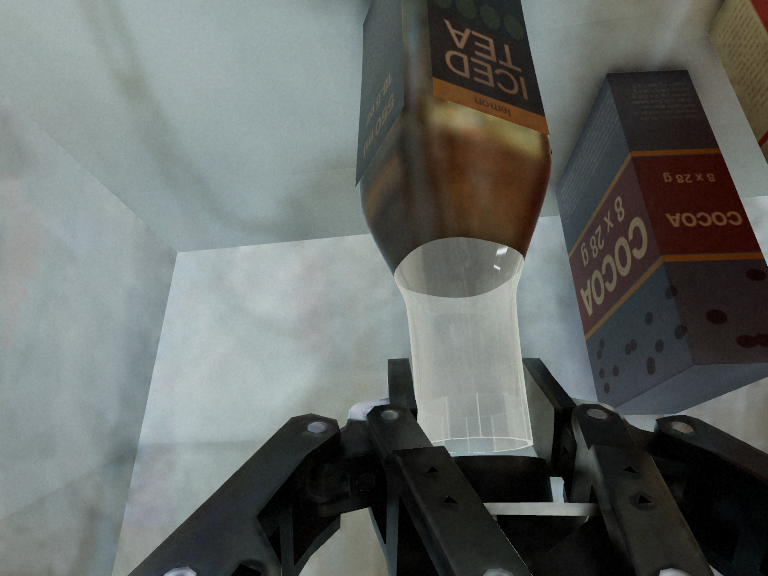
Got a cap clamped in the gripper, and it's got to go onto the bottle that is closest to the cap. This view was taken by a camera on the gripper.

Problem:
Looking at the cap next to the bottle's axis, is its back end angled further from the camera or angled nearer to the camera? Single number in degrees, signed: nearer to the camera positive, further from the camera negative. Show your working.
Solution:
If it were straight, the cap would be seen about 85° from end-on
It's seen about 85° from end-on
Its back end leans 85 - 85 = 0°
Final answer: 0
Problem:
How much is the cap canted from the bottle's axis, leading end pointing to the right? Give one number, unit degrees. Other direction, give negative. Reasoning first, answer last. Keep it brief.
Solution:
Leading end at (476,462)
10 mm back along its center line: (479,499)
If it were straight, that would be at (479,499)
The difference has a component of 0.2 px to the left
At about 3.49 px/mm, that's 0.2 / 3.49 = 0.1 mm
Its back end leans asin(0.1 / 10) = 1° that way, so its leading end points to the right
Final answer: 1
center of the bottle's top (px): (474,446)
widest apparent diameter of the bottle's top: 117 px
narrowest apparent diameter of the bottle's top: 15 px
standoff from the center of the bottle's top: 4.9 mm
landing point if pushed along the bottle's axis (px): (474,445)
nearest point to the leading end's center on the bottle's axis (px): (475,463)
